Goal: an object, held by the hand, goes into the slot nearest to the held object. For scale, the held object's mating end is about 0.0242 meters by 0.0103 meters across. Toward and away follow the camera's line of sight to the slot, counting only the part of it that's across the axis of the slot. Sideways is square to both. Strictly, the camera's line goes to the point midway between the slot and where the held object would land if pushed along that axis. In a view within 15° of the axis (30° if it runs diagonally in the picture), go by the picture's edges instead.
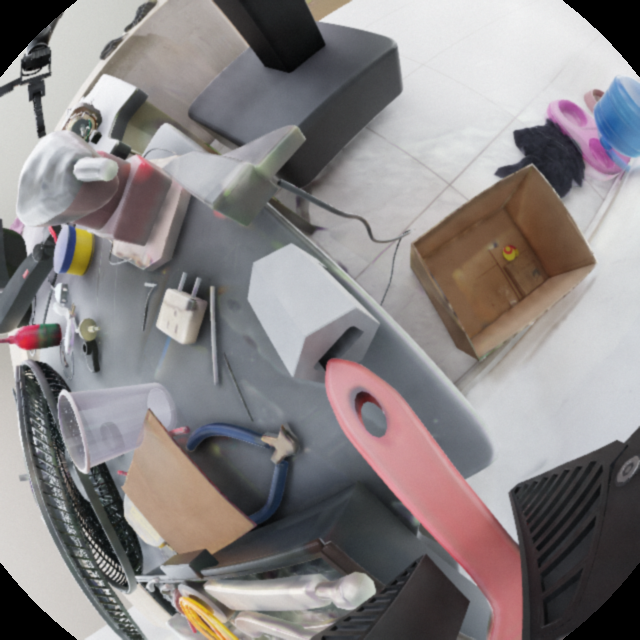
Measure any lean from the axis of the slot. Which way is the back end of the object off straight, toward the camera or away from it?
Toward the camera, by 4°.
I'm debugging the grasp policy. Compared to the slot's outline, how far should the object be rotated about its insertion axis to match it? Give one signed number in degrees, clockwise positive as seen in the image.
-23°
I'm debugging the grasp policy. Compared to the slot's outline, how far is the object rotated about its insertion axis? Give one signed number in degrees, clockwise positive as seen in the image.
23°
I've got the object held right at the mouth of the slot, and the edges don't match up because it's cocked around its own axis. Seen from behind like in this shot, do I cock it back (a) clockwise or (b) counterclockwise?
b
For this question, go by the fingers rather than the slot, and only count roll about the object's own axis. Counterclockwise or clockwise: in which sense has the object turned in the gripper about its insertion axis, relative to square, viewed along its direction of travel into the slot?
Clockwise
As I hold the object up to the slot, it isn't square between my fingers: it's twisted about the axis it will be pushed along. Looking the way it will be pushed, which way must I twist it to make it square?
Counterclockwise
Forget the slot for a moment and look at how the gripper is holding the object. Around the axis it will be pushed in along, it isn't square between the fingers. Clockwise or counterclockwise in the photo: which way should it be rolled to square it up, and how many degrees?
counterclockwise, 22 degrees
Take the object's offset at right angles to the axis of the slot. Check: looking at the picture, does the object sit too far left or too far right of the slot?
Too far left
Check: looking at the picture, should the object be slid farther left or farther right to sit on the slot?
Farther right
